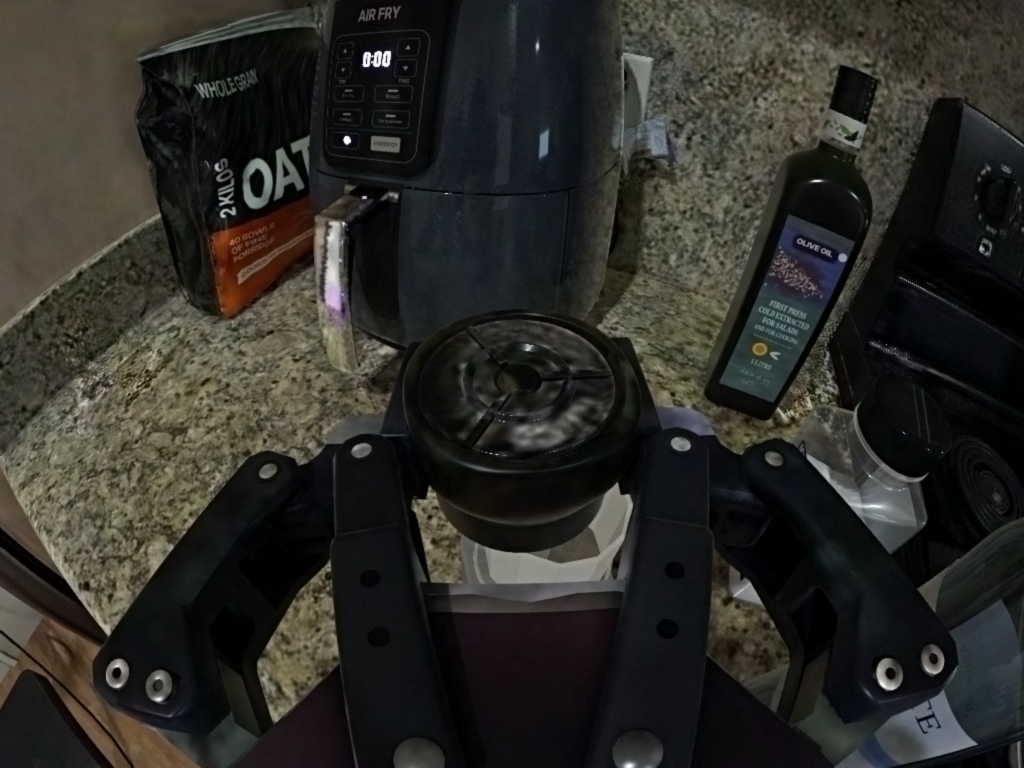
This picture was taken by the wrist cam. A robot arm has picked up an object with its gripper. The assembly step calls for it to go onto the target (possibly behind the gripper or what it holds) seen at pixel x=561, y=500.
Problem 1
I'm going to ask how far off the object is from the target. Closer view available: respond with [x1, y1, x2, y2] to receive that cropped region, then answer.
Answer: [330, 270, 740, 680]
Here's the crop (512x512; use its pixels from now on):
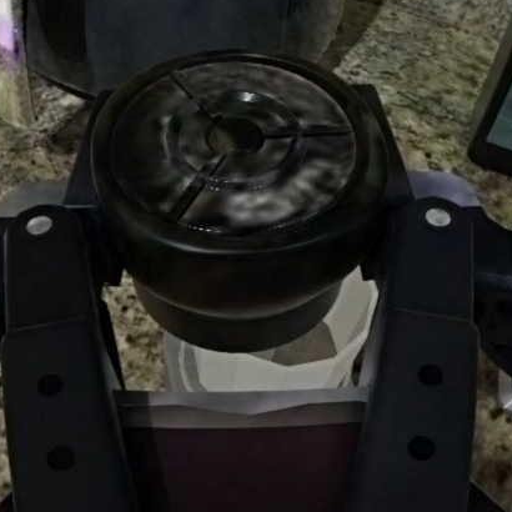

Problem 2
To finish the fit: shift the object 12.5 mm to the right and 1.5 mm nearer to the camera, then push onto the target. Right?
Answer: Not yet. Swing the object's back end 4 deg to the right, pivoting on its leading end. Then make that move, and guide it straight on.
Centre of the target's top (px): [288, 287]
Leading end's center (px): [237, 260]
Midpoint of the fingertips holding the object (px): [237, 119]
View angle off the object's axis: 33 deg
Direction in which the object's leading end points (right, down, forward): [0.02, 0.71, 0.70]
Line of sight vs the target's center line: 32 deg
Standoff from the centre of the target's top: 4.5 mm
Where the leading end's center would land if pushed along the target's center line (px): [235, 271]
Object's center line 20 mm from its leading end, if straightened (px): [244, 202]
